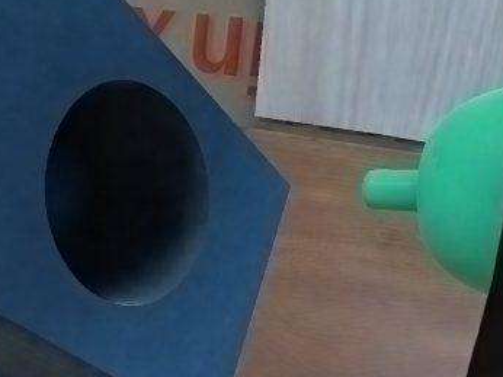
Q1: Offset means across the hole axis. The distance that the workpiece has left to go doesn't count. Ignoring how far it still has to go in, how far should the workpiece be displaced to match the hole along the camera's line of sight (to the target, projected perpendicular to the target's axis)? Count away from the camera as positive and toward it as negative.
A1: -7.3 mm
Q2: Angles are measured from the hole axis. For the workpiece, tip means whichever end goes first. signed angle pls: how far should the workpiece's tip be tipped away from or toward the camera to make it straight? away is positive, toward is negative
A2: +6.2°
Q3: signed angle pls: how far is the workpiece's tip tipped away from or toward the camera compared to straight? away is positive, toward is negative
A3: -6.2°
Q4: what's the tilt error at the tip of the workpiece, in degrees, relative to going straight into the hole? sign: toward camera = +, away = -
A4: +6.2°
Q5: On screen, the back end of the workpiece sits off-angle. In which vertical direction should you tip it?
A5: Up
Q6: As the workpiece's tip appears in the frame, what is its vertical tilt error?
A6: Tip tilted up
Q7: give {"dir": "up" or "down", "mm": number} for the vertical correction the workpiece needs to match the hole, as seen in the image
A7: {"dir": "up", "mm": 1.6}
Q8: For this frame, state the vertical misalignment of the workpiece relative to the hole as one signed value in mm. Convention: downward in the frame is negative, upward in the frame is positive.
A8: -1.6 mm
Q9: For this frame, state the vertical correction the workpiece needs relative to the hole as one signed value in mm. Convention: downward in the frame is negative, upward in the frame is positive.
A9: +1.6 mm
